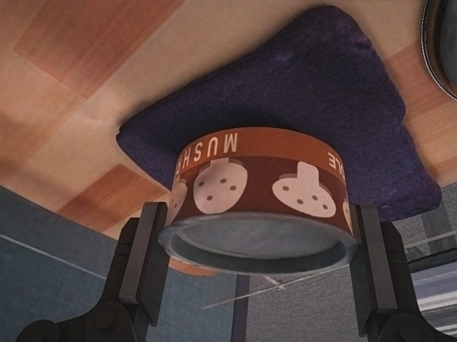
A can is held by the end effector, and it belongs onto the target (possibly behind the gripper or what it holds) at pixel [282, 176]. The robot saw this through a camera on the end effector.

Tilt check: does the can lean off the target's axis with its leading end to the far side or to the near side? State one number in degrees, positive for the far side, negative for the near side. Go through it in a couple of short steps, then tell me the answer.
Leading end at (258, 172)
30 mm back along its center line: (256, 249)
If it were straight, that would be at (255, 242)
The difference has a component of 9.1 px to the far side
At about 1.5 px/mm, that's 9.1 / 1.5 = 6.1 mm
Its back end leans asin(6.1 / 30) = 12° that way, so its leading end points to the near side
Answer: -12
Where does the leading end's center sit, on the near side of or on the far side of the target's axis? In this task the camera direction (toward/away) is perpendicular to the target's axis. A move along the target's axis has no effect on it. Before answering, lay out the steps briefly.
Leading end at (258, 172), target at (282, 176)
Gap along the axis ≈ 8.7 mm
Pushed straight on, it lands at (259, 155)
Its miss has a component of 21.2 px to the near side
Scale that way ≈ 1.63 px/mm
Offset = 21.2 / 1.63 = 13.0 mm
Answer: Near side
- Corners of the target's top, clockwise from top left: (99, 136), (356, 7), (446, 213), (246, 259)
